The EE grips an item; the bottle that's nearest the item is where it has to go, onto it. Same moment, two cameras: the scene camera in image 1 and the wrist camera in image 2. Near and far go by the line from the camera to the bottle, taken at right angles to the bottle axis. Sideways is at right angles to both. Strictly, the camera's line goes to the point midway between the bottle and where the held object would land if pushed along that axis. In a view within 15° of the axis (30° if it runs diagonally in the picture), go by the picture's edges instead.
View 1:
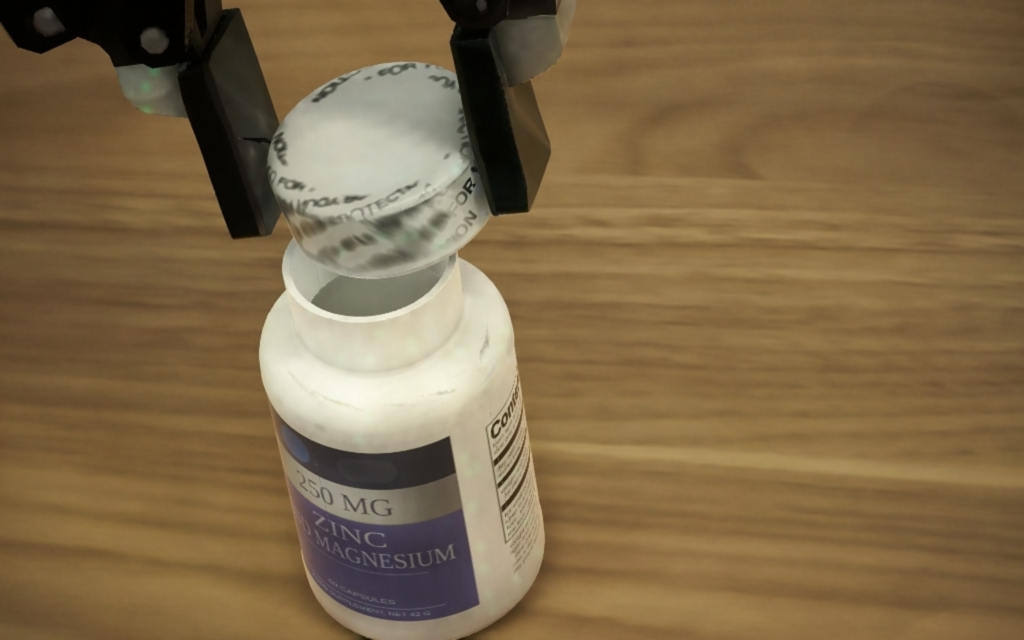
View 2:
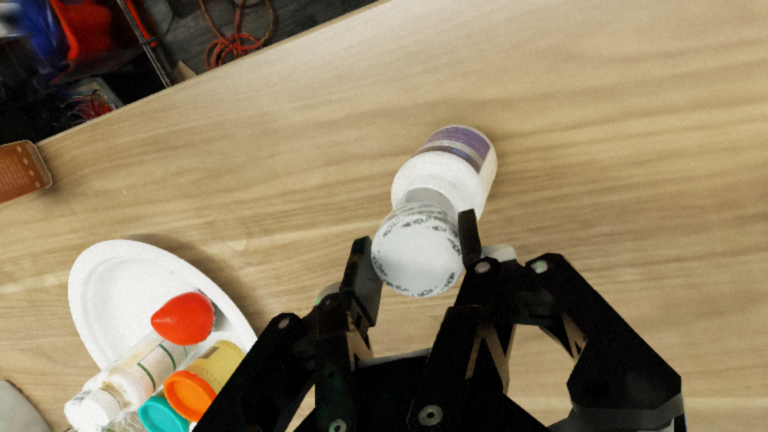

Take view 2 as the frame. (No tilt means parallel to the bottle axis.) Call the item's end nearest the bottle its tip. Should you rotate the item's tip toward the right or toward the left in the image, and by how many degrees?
Toward the right, 6.3°
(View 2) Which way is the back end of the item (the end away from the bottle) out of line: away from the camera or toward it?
Toward it
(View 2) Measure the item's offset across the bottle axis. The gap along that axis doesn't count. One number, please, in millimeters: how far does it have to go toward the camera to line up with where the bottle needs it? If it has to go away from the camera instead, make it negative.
+9.9 mm
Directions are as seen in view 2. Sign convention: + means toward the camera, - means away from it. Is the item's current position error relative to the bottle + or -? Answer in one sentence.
The error is -.
